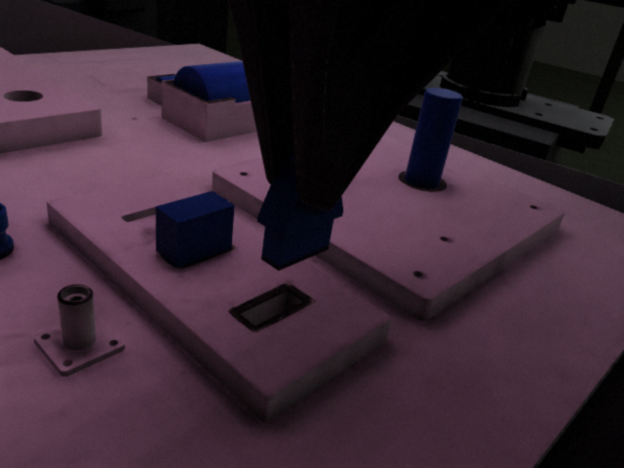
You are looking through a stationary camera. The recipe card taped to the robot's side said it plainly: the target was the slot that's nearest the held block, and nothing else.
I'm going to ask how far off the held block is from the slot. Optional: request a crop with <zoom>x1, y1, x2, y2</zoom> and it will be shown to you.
<zoom>180, 180, 440, 440</zoom>
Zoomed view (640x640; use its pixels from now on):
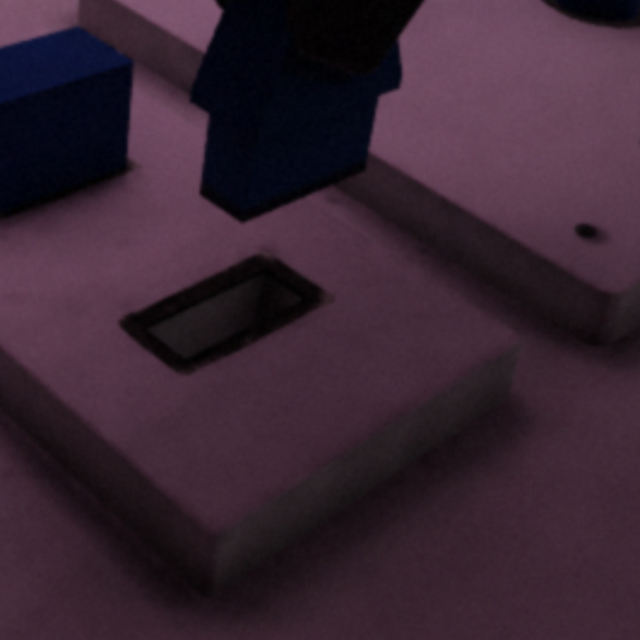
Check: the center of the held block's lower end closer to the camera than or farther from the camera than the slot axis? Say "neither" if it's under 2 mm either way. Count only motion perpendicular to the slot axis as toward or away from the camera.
closer
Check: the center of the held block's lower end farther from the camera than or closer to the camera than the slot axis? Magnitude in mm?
closer, 5.9 mm
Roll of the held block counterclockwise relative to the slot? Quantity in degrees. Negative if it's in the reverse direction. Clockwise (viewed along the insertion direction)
1
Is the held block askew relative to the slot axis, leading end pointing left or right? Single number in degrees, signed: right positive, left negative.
-1
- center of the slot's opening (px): (227, 311)
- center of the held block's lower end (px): (284, 182)
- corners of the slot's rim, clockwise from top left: (142, 325), (265, 267), (308, 297), (184, 360)
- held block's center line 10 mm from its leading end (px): (297, 98)
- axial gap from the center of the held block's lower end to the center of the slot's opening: 22.1 mm
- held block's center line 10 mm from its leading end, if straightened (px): (296, 98)
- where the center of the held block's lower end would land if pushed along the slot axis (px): (261, 347)
